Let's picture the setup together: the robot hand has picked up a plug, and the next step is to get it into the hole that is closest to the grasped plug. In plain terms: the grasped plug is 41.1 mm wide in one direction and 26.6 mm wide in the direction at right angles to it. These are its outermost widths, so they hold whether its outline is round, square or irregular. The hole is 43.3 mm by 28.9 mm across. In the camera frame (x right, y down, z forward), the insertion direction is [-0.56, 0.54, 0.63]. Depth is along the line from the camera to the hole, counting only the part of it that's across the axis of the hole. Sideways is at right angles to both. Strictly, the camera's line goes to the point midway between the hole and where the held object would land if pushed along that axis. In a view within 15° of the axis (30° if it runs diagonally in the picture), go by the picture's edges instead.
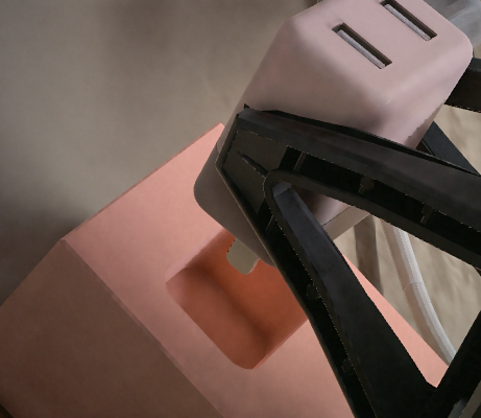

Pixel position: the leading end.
[253, 256]

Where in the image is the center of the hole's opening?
[252, 283]

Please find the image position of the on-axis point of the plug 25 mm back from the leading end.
[303, 170]

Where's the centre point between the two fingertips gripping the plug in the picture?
[301, 102]

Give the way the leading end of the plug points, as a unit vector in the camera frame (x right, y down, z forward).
[-0.42, 0.69, 0.58]

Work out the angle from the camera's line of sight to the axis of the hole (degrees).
47.6

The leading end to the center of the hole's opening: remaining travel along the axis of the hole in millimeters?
23.6 mm

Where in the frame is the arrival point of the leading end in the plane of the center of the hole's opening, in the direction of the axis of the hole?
[194, 313]

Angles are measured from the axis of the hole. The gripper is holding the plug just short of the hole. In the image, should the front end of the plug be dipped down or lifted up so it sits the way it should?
up

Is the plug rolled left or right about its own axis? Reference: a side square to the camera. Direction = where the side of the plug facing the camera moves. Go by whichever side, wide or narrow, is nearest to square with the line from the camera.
Left

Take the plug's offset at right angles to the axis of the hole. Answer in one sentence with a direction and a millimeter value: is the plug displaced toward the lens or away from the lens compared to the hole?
It is displaced 19.8 mm toward the lens.

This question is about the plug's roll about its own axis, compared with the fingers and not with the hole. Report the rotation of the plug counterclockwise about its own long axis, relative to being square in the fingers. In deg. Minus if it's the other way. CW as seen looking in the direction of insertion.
0.6

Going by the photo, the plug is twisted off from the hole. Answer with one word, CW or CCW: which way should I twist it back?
CCW

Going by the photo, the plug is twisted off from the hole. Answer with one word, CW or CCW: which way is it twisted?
CW
